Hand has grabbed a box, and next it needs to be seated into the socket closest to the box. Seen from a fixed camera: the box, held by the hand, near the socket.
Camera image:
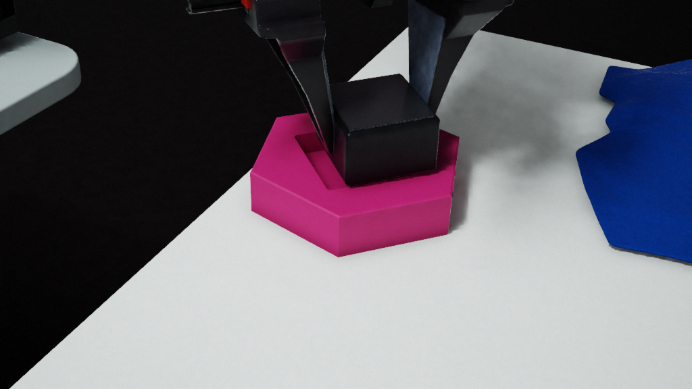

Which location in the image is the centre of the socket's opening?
(358, 153)
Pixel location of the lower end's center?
(374, 153)
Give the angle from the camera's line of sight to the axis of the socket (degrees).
59°
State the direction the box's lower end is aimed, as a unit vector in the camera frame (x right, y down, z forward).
[-0.01, 0.82, 0.58]
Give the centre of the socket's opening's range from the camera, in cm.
46.5 cm
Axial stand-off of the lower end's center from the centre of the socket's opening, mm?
2.0 mm
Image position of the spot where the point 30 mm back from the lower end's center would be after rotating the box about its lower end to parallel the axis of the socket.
(377, 101)
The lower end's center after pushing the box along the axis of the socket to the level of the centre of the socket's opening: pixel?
(374, 156)
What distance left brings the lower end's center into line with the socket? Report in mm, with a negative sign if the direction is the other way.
+8.0
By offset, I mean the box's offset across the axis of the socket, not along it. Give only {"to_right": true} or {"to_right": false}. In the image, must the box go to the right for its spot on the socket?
{"to_right": false}
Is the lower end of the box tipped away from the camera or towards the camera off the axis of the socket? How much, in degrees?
Away, 1°
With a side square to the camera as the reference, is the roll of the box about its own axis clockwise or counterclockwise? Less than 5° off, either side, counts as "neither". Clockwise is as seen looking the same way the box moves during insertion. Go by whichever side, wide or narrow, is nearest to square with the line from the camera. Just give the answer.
Counterclockwise
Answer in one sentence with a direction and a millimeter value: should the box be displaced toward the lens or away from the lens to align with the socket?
It should be displaced 2.4 mm away from the lens.
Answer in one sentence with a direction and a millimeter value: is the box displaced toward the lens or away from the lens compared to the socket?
It is displaced 2.4 mm toward the lens.
